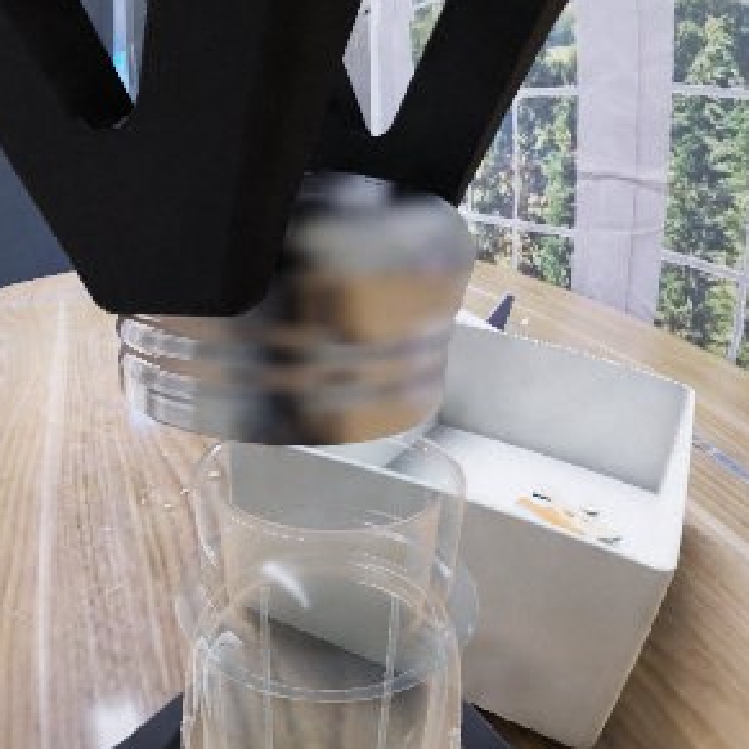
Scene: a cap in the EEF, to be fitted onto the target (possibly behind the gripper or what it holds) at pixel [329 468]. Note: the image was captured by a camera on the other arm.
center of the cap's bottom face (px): (282, 371)
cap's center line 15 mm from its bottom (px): (291, 232)
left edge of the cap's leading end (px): (124, 368)
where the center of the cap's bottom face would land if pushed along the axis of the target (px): (284, 459)

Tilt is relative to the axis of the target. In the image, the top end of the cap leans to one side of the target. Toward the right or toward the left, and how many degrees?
Toward the right, 4.4°

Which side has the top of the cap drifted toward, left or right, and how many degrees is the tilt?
Right, 4.4°

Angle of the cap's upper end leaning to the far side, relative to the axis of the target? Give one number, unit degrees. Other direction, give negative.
-3.6

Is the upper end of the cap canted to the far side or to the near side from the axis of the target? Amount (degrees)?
near side, 3.6 deg

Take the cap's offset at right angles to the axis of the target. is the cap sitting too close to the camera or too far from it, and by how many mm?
too far from the camera, 2.3 mm

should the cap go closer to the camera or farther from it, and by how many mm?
closer to the camera, 2.3 mm
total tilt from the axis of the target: 5.7 deg
